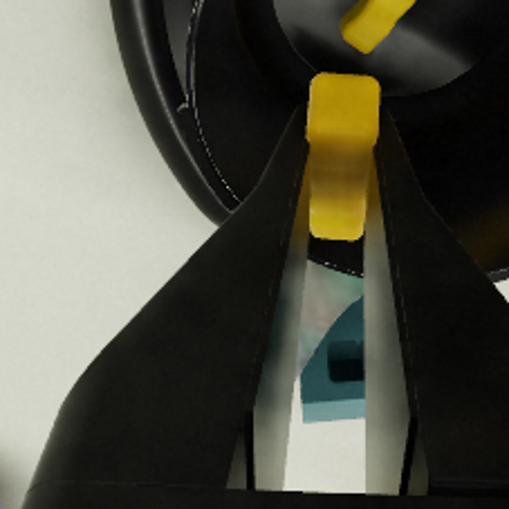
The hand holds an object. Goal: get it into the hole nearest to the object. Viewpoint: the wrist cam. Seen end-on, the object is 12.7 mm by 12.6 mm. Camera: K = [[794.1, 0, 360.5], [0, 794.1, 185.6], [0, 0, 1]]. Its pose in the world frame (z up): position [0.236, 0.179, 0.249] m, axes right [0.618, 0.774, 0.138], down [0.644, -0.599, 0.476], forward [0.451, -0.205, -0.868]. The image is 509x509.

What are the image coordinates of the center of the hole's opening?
x=348, y=360

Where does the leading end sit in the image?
x=336, y=217

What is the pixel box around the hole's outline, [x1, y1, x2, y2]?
[326, 338, 370, 383]

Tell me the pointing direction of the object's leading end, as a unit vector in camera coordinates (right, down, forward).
[-0.05, 0.40, 0.92]

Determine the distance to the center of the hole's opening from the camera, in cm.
27.2 cm

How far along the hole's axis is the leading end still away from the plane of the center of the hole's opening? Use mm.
Unclear from nearly end-on: about 94 to 122 mm. A side view would help.

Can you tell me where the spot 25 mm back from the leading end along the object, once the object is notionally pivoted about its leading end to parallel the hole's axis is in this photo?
x=340, y=166

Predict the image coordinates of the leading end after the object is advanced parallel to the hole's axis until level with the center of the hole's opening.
x=328, y=337

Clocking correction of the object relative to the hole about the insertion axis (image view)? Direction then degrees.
CCW 8.4 deg

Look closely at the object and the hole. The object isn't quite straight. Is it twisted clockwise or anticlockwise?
clockwise

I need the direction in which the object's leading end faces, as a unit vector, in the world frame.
[0.64, -0.46, -0.61]

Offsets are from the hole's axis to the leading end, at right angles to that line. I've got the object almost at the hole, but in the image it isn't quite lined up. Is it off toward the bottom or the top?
top

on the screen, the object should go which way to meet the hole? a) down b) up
a

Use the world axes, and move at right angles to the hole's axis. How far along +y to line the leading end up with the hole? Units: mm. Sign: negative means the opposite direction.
+2

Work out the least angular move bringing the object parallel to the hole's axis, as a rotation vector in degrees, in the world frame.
[-2, -2, -1]

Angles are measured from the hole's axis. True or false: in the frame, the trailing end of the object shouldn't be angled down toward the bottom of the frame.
True
